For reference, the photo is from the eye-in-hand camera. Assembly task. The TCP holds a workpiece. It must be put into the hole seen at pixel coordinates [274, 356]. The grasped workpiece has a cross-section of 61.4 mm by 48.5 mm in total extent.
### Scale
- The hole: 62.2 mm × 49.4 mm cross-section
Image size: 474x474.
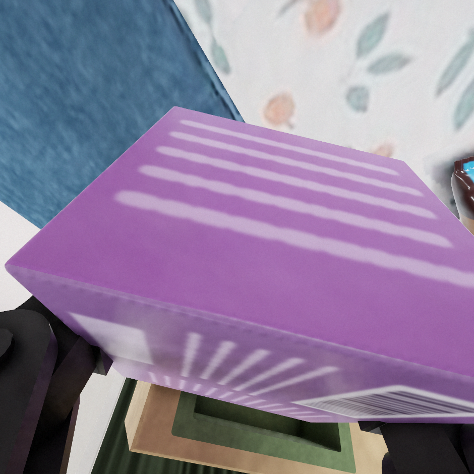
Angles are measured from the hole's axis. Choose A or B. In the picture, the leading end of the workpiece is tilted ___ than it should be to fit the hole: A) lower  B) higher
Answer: A

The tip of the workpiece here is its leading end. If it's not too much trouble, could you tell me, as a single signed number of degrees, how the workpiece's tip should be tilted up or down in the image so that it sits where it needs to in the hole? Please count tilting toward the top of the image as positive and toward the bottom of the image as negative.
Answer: +11°

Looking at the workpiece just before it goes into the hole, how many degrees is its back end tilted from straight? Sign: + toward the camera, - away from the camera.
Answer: +11°

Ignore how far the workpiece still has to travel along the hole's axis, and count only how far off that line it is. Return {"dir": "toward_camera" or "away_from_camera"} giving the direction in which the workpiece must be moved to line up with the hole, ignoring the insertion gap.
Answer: {"dir": "away_from_camera"}

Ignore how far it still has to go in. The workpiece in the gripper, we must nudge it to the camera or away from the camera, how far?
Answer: Away from the camera, 23.6 mm.

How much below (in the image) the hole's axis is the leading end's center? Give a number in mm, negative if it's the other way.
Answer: -16.5

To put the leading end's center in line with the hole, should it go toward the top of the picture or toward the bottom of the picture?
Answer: down

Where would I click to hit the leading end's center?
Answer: (227, 319)

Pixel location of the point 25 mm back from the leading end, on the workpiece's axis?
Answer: (242, 291)

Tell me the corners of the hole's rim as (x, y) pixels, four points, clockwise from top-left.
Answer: (220, 279), (324, 317), (341, 452), (192, 418)

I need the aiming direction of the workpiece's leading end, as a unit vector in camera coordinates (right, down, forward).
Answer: [-0.17, 0.69, 0.70]

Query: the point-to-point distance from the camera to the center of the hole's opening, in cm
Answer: 11.2 cm

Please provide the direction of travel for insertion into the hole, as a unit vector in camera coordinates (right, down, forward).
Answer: [-0.38, 0.55, 0.74]

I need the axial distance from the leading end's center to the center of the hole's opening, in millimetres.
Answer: 9.9

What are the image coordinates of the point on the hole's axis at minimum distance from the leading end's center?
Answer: (288, 355)

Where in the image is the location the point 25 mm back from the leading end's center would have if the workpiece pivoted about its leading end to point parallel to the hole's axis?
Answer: (260, 304)
